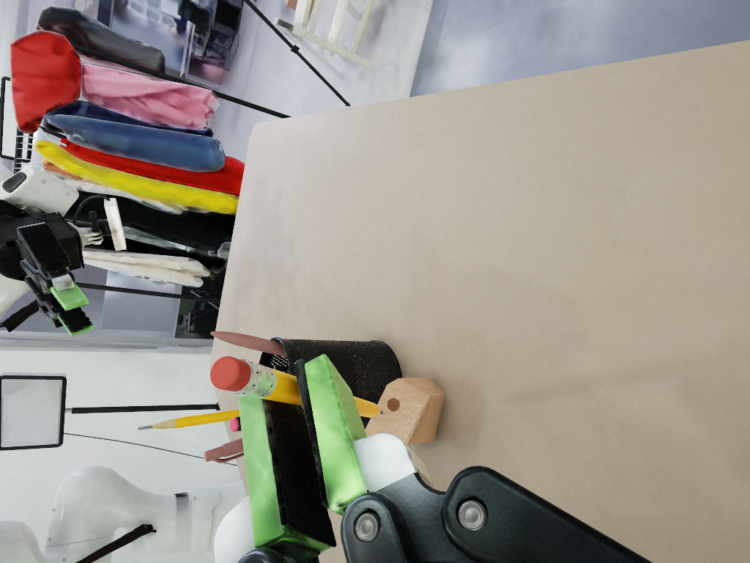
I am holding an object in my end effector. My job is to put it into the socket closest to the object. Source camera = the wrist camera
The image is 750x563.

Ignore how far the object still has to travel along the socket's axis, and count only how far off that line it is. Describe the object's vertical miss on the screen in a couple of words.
Too far down
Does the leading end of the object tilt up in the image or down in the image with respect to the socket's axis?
down
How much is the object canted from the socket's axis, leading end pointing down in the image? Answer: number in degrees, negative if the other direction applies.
12
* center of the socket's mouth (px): [393, 404]
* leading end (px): [382, 412]
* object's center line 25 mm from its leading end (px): [372, 410]
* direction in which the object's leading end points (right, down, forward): [0.21, 0.35, 0.91]
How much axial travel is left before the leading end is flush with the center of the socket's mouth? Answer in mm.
Unclear from nearly end-on: probably 14 to 40 mm. A side view would settle it.
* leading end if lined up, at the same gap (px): [387, 409]
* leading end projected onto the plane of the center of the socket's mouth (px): [388, 407]
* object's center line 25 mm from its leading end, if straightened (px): [371, 421]
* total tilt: 12 degrees
